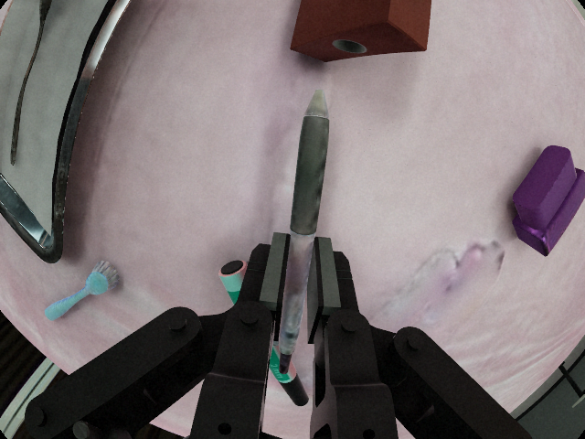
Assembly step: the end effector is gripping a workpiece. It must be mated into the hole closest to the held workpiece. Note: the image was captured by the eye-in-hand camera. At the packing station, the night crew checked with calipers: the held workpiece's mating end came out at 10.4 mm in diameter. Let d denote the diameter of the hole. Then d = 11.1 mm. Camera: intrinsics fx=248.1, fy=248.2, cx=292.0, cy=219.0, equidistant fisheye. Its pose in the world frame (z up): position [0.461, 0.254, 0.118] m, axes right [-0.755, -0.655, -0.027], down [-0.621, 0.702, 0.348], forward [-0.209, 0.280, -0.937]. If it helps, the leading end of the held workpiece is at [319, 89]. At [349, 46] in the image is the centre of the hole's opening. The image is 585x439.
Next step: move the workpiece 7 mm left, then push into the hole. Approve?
Not yet. That move goes the wrong way. Swing the workpiece's tail end 5° left, pivoting on its leading end. Shift the workpiece 7 mm right. Then slide it straight in.

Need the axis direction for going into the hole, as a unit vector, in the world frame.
[0.50, -0.87, 0.00]

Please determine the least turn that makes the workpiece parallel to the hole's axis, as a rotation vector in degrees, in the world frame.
[-1, -1, -5]

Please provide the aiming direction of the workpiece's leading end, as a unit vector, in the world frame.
[0.57, -0.82, -0.02]

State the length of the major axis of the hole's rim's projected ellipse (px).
31

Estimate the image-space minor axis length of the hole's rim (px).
10

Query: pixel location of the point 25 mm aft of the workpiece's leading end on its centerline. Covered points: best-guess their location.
[312, 157]

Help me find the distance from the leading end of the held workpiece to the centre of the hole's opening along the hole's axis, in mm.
19

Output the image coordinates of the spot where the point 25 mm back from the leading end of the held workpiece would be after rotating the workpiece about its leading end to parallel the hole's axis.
[305, 156]

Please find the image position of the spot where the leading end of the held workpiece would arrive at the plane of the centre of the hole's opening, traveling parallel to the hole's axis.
[329, 42]

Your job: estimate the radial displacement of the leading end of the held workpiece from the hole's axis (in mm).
7
